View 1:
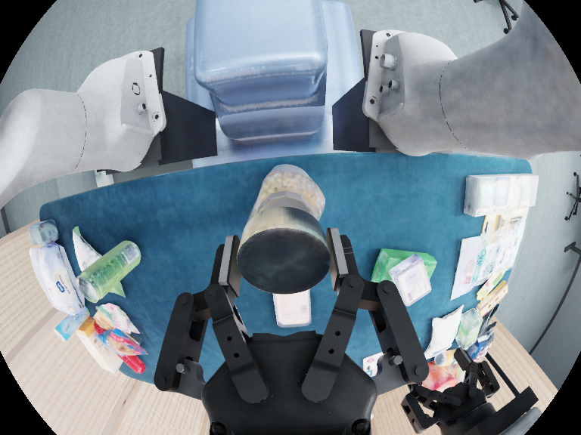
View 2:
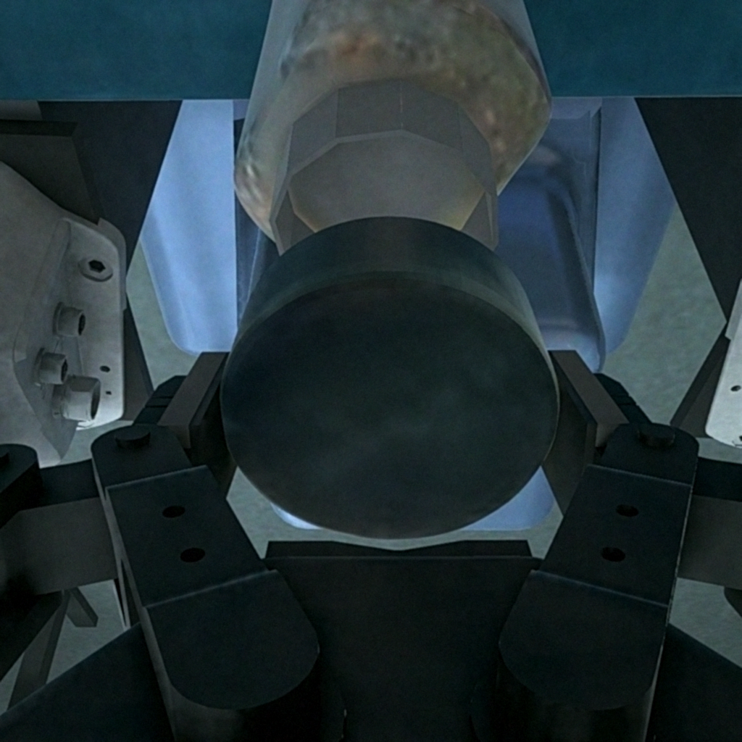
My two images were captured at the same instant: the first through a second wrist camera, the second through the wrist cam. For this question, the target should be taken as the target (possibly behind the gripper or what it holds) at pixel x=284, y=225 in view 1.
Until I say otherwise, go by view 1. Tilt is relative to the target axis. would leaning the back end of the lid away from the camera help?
no
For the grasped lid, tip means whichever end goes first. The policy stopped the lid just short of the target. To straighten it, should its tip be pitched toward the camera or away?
Its tip should be pitched away from the camera.
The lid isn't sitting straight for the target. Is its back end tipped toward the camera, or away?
Away
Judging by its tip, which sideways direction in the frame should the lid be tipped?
Right
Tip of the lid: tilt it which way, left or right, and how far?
1.6° to the right
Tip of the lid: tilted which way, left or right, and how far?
1.6° to the left
